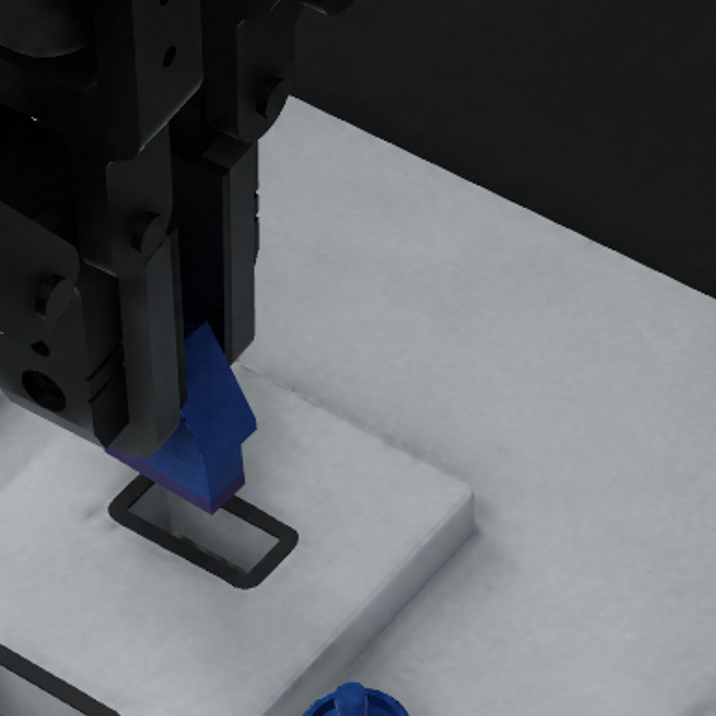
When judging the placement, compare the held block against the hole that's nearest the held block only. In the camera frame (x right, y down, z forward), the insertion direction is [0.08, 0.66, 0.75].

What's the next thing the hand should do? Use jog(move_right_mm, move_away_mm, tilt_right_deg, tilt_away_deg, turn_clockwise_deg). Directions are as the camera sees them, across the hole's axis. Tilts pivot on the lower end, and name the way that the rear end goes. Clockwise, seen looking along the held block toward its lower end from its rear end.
jog(2.7, -1.8, 1, 1, -2)
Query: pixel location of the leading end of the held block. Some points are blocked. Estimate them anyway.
(174,468)
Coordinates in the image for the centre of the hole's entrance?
(203,523)
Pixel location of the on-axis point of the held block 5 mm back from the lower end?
(171,442)
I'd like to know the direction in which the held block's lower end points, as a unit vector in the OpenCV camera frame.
[0.09, 0.65, 0.76]
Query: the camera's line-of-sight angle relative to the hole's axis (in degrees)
41 deg
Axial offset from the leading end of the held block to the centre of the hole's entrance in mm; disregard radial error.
9.2 mm
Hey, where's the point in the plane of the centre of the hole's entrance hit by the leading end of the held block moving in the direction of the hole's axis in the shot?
(180,516)
